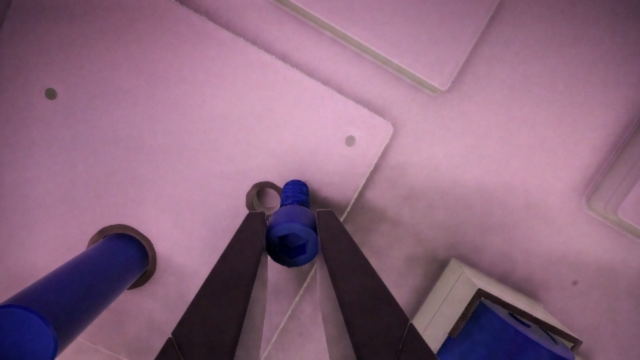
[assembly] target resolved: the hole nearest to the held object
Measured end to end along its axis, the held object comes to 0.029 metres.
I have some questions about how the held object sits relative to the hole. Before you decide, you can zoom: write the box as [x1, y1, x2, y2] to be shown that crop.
[220, 130, 360, 270]
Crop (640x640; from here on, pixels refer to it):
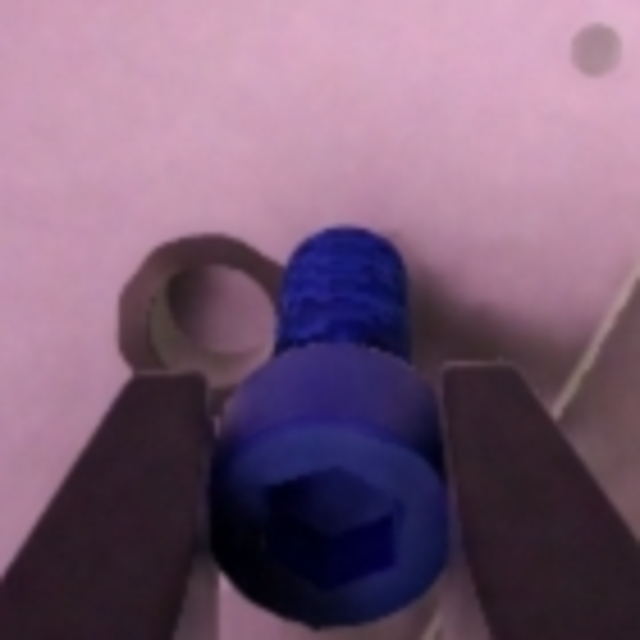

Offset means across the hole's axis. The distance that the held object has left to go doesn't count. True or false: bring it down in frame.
True

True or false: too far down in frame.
False

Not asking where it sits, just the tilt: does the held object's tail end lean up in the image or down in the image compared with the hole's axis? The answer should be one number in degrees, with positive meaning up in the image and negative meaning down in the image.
-13.6

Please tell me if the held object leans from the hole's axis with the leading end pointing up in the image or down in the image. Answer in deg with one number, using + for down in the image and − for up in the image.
-13.6
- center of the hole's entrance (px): (211, 328)
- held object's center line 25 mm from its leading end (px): (326, 490)
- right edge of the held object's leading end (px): (409, 278)
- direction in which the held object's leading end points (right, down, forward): [-0.02, -0.42, 0.91]
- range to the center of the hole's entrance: 11.0 cm
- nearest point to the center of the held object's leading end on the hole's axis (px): (208, 334)
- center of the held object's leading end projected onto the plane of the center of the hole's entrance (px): (347, 272)
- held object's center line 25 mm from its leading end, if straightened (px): (329, 385)
